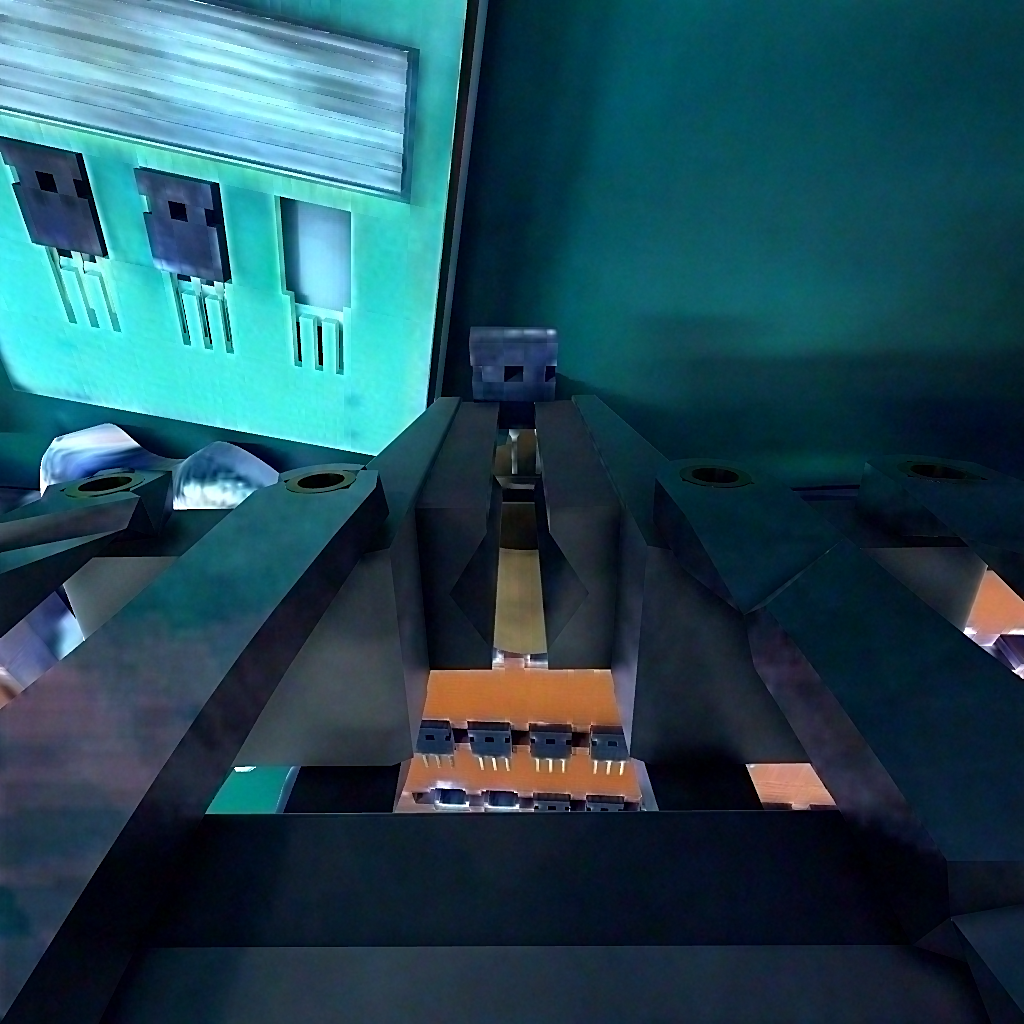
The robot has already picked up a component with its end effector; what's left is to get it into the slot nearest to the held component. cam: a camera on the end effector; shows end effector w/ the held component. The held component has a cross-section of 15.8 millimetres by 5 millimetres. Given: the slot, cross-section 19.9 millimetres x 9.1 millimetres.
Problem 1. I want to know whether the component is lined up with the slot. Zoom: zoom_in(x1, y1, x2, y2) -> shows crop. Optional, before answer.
zoom_in(340, 230, 670, 560)
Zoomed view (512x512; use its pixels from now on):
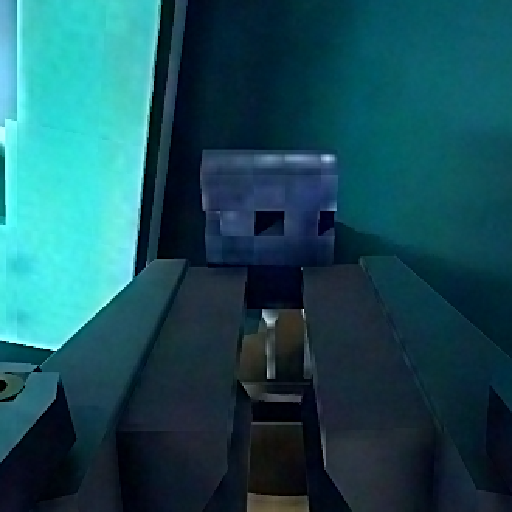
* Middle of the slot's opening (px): (291, 402)
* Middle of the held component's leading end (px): (270, 376)
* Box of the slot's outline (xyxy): [221, 384, 359, 422]
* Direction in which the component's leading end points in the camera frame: [0.01, 0.62, 0.78]
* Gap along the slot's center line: 3 mm
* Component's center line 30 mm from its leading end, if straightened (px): (263, 183)
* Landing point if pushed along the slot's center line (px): (271, 391)
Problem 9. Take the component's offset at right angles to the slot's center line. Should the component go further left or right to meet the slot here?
right
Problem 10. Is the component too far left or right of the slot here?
left
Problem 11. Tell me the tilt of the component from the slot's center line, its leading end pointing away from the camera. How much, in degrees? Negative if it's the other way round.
12
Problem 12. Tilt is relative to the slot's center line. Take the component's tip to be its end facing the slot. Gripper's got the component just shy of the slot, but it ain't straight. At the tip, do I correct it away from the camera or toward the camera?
Toward
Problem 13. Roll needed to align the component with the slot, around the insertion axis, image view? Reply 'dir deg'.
cw 2
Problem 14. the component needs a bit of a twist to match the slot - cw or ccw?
cw
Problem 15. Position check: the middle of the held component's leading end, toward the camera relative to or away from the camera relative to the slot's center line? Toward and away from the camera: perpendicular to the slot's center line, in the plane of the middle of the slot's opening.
Away
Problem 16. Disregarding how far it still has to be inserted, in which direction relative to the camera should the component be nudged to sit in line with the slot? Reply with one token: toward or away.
toward
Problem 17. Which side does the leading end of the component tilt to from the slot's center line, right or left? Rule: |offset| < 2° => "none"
none
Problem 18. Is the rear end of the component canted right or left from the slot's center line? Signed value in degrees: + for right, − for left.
1
